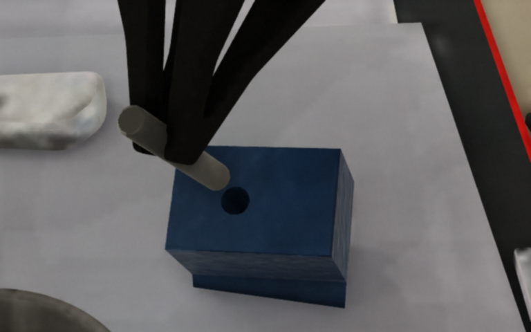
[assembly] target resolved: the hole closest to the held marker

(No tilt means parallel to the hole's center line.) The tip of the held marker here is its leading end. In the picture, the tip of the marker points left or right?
right
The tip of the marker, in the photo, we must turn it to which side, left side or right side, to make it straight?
left
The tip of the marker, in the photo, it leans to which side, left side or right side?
right
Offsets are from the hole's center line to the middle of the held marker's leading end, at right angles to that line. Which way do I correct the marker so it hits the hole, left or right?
right
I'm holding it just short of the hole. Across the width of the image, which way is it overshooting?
To the left.
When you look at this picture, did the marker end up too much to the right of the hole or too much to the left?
left
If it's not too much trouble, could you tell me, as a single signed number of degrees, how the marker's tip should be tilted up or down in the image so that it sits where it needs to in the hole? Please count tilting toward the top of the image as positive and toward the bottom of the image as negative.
-4°
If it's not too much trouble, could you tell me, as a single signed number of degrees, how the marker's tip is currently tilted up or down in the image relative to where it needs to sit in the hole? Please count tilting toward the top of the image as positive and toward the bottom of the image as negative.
+4°
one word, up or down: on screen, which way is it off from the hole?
up
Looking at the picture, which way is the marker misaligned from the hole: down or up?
Up
